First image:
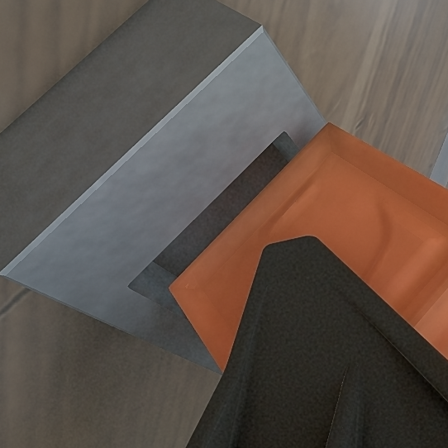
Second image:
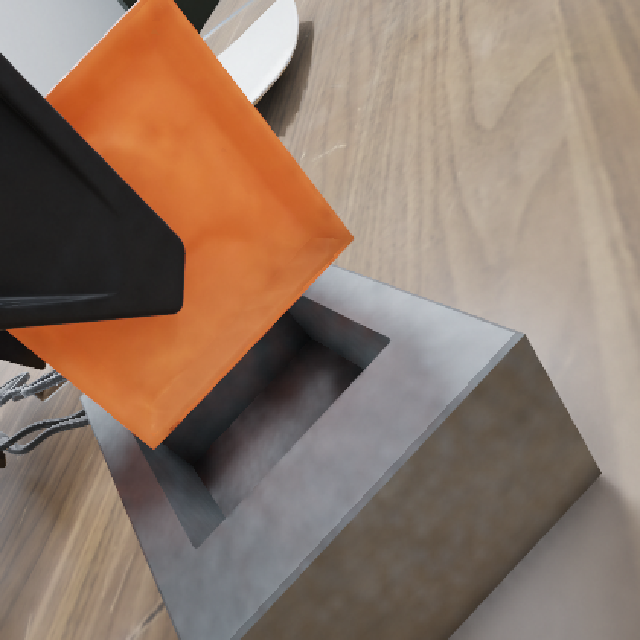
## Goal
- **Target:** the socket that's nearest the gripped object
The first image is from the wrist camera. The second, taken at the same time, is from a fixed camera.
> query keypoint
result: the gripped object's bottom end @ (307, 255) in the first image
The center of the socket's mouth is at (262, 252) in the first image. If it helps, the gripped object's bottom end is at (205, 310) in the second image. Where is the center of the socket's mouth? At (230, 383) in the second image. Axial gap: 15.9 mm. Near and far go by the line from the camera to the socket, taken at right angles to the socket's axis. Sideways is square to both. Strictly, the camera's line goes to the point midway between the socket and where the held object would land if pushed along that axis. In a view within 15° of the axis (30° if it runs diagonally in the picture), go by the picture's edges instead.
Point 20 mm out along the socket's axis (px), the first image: (300, 293)
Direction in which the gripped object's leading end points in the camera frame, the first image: [-0.58, -0.40, 0.71]
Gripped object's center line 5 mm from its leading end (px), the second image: (191, 296)
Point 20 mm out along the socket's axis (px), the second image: (176, 333)
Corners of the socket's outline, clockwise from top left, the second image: (253, 271), (392, 339), (195, 550), (120, 412)
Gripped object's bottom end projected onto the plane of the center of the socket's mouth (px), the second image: (245, 350)
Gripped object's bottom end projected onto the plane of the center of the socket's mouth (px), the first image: (275, 224)
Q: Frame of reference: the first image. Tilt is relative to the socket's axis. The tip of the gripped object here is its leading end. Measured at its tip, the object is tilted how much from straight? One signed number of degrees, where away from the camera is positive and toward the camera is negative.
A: +6°
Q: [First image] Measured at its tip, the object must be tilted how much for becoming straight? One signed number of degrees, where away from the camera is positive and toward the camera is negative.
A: -6°
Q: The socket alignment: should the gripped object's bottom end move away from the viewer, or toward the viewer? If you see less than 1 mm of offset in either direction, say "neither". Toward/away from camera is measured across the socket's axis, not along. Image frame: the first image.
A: Away
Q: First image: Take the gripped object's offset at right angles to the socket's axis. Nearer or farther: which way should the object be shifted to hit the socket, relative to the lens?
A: Farther
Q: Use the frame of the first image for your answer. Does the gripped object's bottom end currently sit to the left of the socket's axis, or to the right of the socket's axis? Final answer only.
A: Right
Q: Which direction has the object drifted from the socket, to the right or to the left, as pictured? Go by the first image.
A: It has drifted to the right.
